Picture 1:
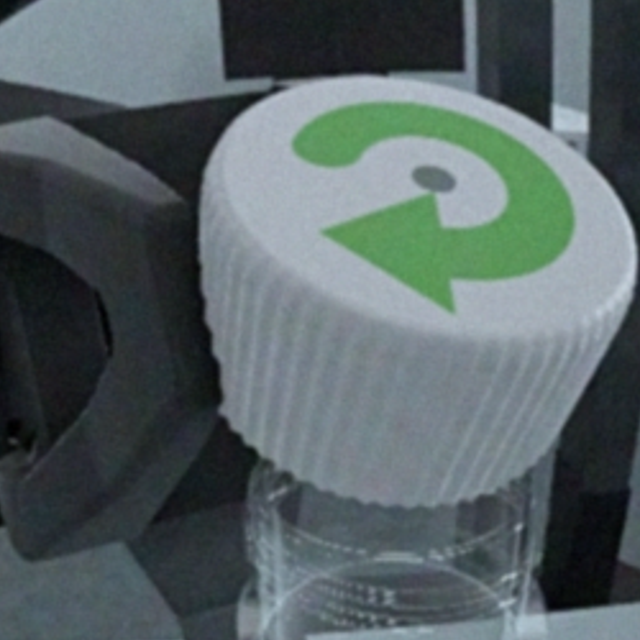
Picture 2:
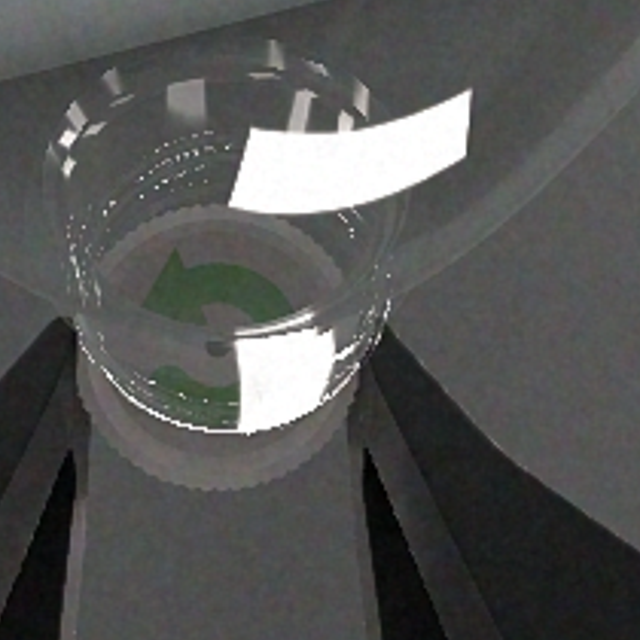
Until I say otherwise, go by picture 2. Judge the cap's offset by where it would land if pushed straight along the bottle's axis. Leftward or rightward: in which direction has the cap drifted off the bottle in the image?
Leftward
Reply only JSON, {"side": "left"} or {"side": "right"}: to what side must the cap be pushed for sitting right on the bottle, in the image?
{"side": "right"}
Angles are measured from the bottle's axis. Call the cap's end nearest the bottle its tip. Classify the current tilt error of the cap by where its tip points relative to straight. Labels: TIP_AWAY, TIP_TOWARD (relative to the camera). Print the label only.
TIP_TOWARD
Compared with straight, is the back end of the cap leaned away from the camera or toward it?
Away from the camera
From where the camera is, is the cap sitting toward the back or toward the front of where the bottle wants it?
back
